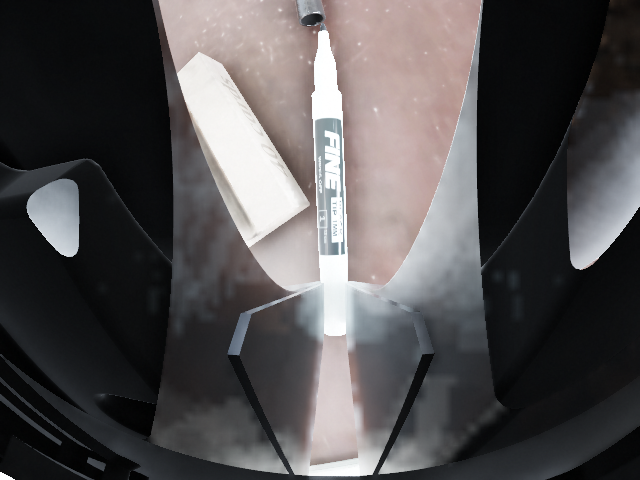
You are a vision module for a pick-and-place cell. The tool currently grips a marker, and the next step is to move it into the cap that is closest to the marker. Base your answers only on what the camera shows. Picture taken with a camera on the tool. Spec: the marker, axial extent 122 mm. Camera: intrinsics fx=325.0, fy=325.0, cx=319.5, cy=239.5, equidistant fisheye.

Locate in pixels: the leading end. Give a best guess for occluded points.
[322, 22]
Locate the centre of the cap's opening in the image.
[312, 20]
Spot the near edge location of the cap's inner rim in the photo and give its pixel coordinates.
[310, 14]
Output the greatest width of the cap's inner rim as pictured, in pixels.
22
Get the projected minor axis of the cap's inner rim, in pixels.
11
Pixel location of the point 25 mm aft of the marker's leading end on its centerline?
[325, 74]
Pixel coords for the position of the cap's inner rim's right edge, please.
[323, 17]
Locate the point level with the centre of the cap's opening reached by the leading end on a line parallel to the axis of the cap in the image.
[321, 18]
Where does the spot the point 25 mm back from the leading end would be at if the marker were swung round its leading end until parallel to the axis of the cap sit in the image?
[334, 75]
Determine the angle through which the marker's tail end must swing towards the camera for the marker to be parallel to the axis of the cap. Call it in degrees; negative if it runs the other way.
-4
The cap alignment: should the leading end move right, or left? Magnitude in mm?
3.9 mm left
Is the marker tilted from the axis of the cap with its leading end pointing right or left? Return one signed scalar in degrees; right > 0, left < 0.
7
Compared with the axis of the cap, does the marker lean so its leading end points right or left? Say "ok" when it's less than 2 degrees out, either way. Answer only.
Right
